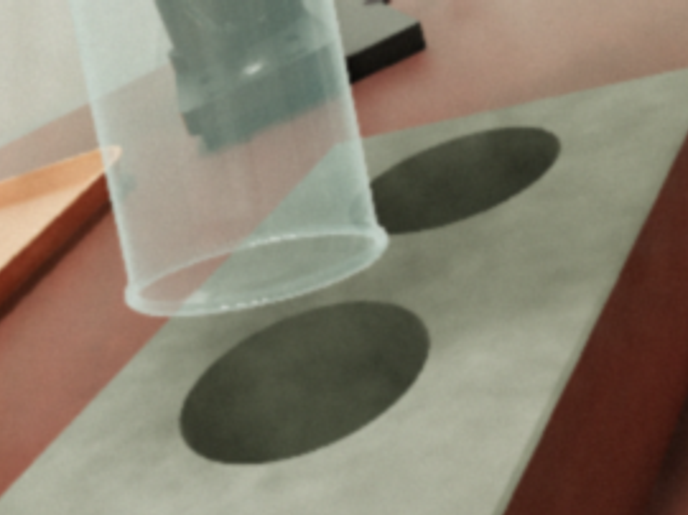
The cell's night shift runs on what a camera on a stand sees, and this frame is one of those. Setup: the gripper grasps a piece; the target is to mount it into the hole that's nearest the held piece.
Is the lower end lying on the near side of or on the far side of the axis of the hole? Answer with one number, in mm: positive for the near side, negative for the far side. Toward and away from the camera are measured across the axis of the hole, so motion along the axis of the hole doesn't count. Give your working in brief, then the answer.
Lower end at [255, 271], hole at [298, 376]
Gap along the axis ≈ 15.5 mm
Pushed straight in, it lands at [299, 375]
Its miss has a component of 0.3 px to the far side
Scale that way ≈ 3.81 px/mm
Offset = 0.3 / 3.81 = 0.1 mm
So: -0.1

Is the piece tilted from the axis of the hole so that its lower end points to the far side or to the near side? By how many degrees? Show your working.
If it were straight, the piece would be seen about 68° from end-on
It's seen about 77° from end-on
Its tail end leans 77 - 68 = 9° to the far side, so its lower end points to the near side
So: Near side, 9°
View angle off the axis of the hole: 60°
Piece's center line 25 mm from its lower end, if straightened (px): [164, 58]
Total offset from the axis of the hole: 0.2 mm
